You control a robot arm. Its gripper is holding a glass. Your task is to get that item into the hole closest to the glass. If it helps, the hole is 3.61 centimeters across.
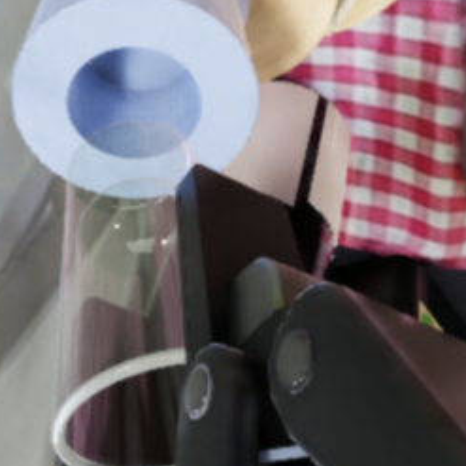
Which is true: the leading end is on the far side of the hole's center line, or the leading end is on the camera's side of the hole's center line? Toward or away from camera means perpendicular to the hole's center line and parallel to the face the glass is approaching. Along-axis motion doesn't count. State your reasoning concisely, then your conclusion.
Leading end at (131, 164), hole at (134, 105)
Gap along the axis ≈ 20.2 mm
Pushed straight in, it lands at (134, 113)
Its miss has a component of 8.1 px away from the camera
Scale that way ≈ 3.07 px/mm
Offset = 8.1 / 3.07 = 2.6 mm
Answer: Far side

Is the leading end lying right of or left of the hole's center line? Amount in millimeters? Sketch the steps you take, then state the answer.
Leading end at (131, 164), hole at (134, 105)
Gap along the axis ≈ 20.2 mm
Pushed straight in, it lands at (134, 113)
Its miss has a component of 0.6 px right
Scale that way ≈ 3.74 px/mm
Offset = 0.6 / 3.74 = 0.2 mm
Answer: Right, 0.2 mm

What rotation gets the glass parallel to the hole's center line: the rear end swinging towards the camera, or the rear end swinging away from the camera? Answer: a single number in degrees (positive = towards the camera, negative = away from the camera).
5

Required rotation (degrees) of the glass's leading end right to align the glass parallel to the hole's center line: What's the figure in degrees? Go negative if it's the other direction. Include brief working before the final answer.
Leading end at (131, 164)
50 mm back along its center line: (168, 385)
If it were straight, that would be at (118, 371)
The difference has a component of 51.7 px right
At about 6.01 px/mm, that's 51.7 / 6.01 = 8.6 mm
Its rear end leans asin(8.6 / 50) = 10° that way, so its leading end points left
Answer: 10

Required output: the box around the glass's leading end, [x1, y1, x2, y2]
[68, 116, 192, 208]

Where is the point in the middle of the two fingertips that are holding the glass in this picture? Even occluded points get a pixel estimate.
(172, 257)

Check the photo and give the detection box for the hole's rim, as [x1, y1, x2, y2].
[66, 47, 201, 158]
